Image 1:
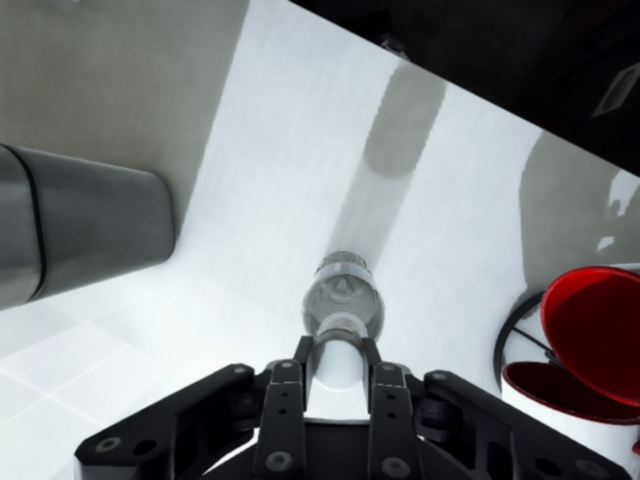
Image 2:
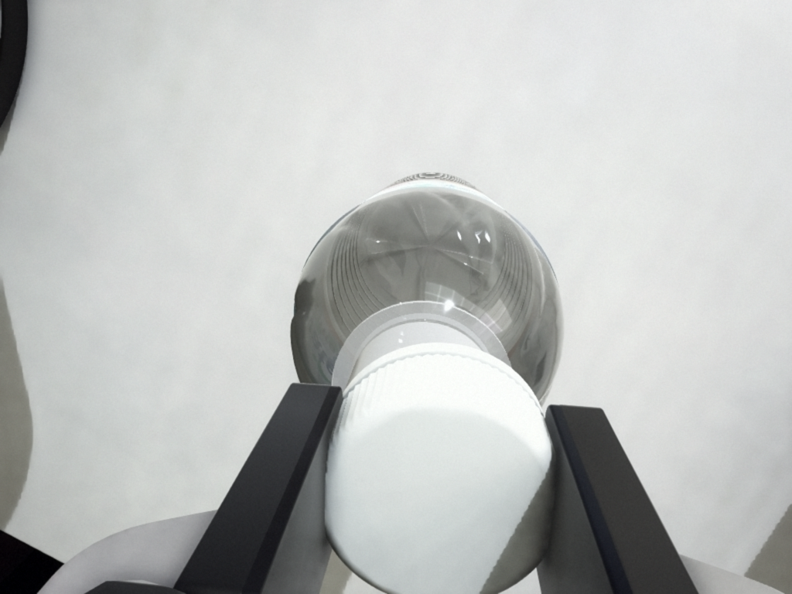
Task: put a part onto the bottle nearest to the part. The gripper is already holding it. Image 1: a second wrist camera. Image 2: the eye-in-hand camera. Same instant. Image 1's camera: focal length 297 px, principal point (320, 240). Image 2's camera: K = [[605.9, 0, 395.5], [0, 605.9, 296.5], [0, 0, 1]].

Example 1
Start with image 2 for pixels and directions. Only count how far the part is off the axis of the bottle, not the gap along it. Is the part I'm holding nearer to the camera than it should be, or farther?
It's nearer than it should be.

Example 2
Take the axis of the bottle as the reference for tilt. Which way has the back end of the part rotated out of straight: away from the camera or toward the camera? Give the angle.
Away from the camera, 3°

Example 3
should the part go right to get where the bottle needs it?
no

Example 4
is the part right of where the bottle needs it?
yes

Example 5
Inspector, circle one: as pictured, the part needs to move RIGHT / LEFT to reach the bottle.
Left
